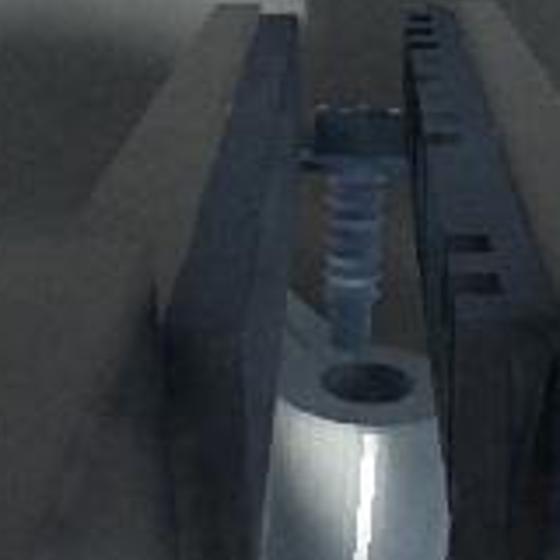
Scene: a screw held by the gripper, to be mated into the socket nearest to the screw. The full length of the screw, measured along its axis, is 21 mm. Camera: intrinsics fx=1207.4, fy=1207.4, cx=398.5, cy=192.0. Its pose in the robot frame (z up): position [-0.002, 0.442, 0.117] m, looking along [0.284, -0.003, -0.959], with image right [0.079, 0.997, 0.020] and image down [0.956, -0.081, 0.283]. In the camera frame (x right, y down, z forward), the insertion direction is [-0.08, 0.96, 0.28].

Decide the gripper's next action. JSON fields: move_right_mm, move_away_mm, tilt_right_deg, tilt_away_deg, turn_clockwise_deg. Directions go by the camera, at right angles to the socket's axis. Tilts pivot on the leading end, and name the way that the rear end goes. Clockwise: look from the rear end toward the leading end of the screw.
{"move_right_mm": 1.7, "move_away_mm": -3.8, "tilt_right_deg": 1, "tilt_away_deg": -9, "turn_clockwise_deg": 0}

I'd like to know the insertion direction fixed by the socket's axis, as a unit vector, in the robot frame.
[0.99, -0.15, 0.00]

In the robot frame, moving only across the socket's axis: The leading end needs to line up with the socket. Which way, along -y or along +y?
+y

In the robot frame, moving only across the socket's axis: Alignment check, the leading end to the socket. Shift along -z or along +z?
+z
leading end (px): (347, 360)
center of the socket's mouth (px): (366, 382)
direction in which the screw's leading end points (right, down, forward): [-0.06, 0.99, 0.13]
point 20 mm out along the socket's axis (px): (385, 138)

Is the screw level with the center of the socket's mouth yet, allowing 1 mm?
yes
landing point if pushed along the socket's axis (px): (347, 361)
